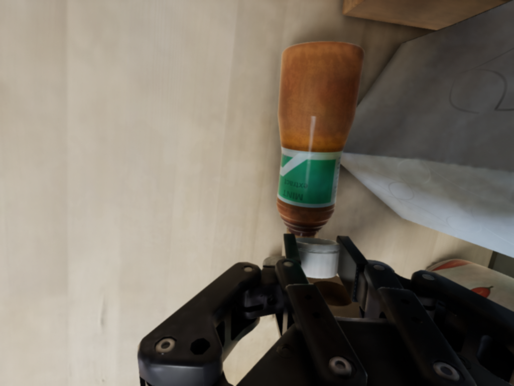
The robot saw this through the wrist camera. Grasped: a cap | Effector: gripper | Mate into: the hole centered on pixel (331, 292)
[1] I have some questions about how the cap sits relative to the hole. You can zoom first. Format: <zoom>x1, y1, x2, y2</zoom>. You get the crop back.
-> <zoom>240, 226, 400, 386</zoom>
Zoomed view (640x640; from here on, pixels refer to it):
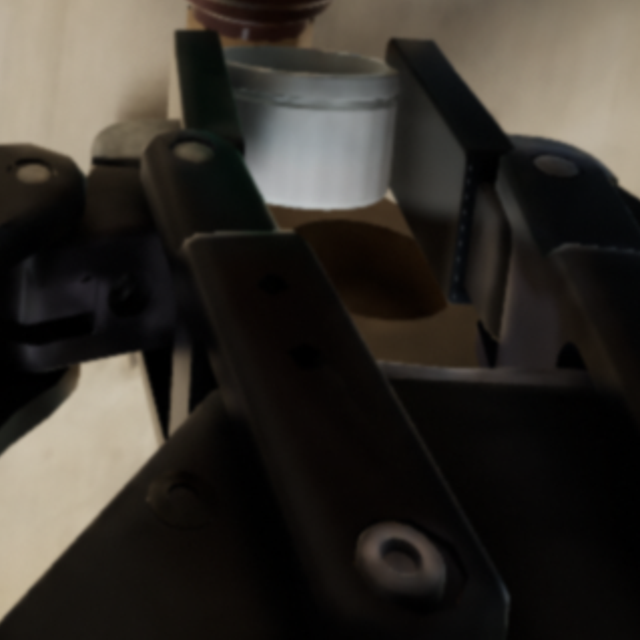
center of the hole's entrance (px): (365, 265)
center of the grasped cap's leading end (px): (295, 186)
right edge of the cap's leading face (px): (388, 198)
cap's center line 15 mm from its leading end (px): (299, 89)
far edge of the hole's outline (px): (367, 222)
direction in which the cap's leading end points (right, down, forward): [-0.05, 1.00, -0.03]
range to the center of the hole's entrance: 20.1 cm
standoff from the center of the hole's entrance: 2.27 cm
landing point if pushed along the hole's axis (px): (281, 316)
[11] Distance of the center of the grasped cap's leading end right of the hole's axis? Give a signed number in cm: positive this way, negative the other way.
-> -1.24
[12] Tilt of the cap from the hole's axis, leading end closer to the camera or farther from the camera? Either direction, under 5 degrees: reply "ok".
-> closer
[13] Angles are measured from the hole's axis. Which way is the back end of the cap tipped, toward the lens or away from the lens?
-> Away from the lens
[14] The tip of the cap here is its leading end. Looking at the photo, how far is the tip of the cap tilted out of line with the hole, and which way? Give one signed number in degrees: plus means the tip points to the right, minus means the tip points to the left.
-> 4°
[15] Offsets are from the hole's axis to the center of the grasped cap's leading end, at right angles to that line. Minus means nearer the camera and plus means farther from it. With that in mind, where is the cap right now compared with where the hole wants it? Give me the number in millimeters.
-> -19.9 mm
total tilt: 13 degrees
